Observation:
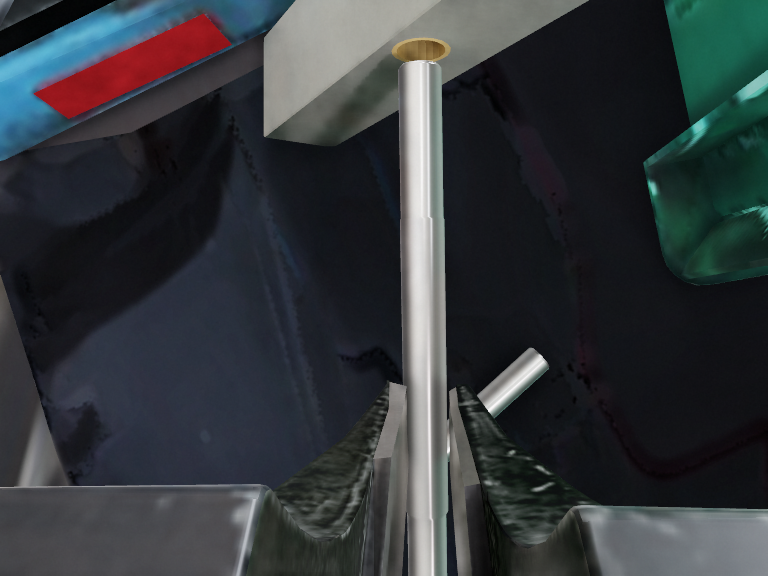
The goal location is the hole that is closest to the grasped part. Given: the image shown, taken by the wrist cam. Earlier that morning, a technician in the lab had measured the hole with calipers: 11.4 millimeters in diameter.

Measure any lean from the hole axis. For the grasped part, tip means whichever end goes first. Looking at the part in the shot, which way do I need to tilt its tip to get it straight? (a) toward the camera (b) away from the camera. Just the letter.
b
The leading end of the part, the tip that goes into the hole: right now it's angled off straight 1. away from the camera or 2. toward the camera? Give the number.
2
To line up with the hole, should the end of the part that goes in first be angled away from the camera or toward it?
away
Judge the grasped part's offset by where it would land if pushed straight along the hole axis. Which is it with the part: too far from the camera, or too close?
Too close to the camera, 3 mm.
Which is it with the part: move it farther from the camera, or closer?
Move it farther from the camera, 3 mm.
